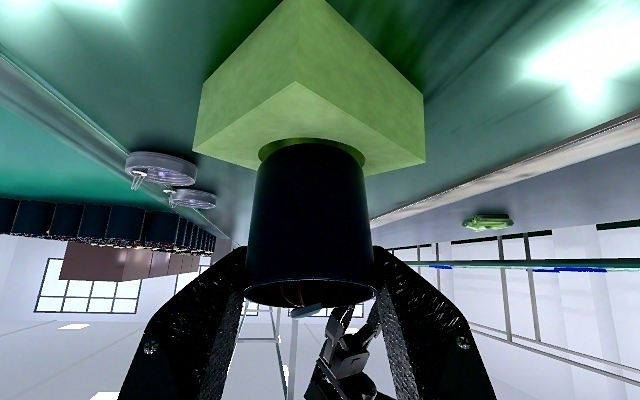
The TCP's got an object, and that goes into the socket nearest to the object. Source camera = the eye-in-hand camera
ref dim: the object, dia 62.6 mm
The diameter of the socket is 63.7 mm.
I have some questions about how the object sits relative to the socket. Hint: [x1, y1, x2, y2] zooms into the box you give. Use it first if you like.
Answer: [160, 80, 450, 370]
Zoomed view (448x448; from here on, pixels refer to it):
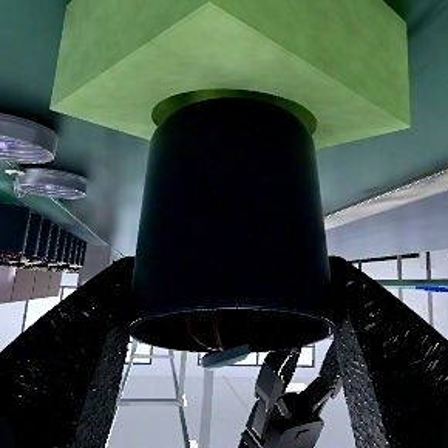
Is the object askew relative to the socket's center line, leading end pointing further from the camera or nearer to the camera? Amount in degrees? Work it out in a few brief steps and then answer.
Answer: If it were straight, the object would be seen about 72° from end-on
It's seen about 54° from end-on
Its tail end leans 72 - 54 = 18° nearer to the camera, so its leading end points further from the camera
Final answer: 18 degrees further
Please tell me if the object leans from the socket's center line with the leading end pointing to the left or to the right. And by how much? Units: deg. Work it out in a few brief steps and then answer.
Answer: Leading end at (232, 150)
50 mm back along its center line: (232, 275)
If it were straight, that would be at (224, 283)
The difference has a component of 6.8 px to the right
At about 2.92 px/mm, that's 6.8 / 2.92 = 2.3 mm
Its tail end leans asin(2.3 / 50) = 3° that way, so its leading end points to the left
Final answer: 3 degrees left
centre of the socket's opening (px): (234, 125)
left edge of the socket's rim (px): (152, 120)
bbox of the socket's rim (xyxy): [151, 88, 317, 150]
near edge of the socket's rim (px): (236, 89)
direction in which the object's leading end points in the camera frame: [-0.02, -0.86, 0.52]
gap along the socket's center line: 10.2 mm
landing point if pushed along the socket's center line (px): (234, 126)
